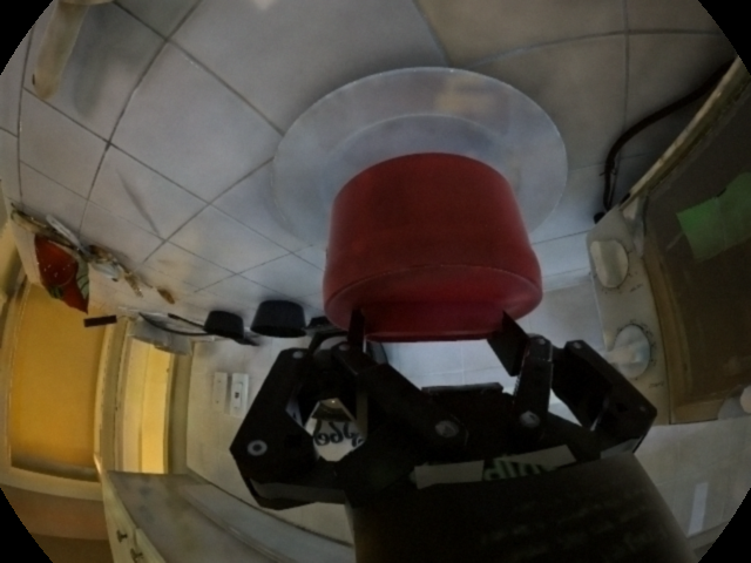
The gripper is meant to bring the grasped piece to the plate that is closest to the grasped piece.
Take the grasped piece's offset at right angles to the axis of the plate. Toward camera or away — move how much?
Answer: 12.0 mm away from the camera.
